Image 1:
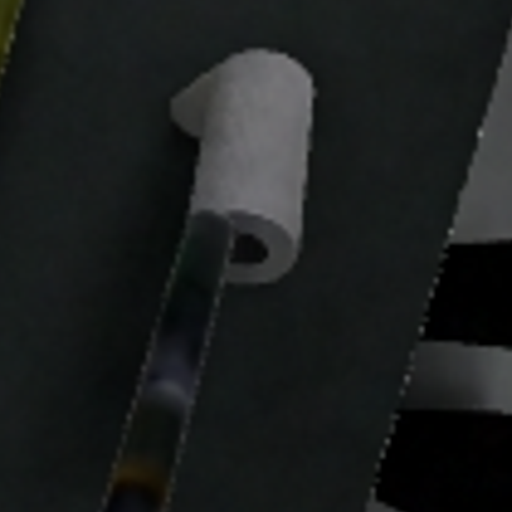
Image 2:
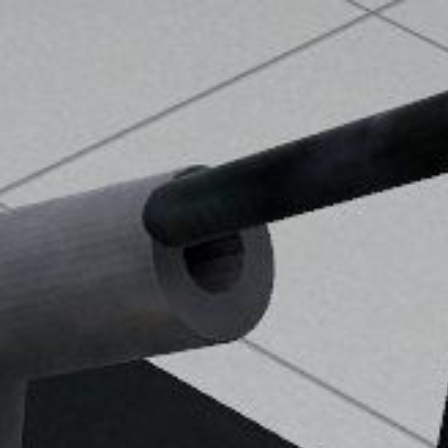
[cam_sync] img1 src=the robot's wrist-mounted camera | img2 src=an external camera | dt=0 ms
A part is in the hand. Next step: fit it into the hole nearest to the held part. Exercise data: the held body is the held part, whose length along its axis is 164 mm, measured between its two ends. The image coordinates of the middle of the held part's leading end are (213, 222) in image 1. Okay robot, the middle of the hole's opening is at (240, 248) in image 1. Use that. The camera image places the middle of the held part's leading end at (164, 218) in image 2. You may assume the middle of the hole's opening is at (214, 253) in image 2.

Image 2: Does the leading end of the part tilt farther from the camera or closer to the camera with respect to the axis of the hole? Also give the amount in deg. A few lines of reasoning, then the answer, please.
If it were straight, the part would be seen about 46° from end-on
It's seen about 40° from end-on
Its back end leans 46 - 40 = 6° closer to the camera, so its leading end points farther from the camera
Final answer: 6° farther
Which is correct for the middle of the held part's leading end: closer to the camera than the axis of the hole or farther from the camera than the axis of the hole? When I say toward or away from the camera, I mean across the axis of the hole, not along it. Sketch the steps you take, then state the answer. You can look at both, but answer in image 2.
Image 2: leading end at (164, 218), hole at (214, 253)
Image 1: leading end at (213, 222), hole at (240, 248)
Let g be the gap along the axis, d the offset away from image 2's camera, and s the offset downward in image 2
s ≈ -4.5 mm
In image 2 it looks -4.1 mm out along the axis: 0.73 g + 0.68 d + 0.01 s = -4.1
In image 1 it looks -4.8 mm across the axis (right is positive): 0.87 d - 0.49 s = -4.8
Solving: g = 1.9 mm, d = -8.1 mm
Final answer: closer
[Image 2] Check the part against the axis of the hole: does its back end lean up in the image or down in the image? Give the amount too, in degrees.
3° up
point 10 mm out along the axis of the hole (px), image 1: (233, 299)
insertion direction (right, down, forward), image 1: [0.11, -0.65, 0.75]
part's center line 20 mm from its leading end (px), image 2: (294, 178)
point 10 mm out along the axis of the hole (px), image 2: (285, 238)
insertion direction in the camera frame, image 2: [-0.78, 0.07, 0.62]
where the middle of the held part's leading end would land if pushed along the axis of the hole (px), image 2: (151, 221)
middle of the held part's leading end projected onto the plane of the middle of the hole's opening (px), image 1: (214, 212)
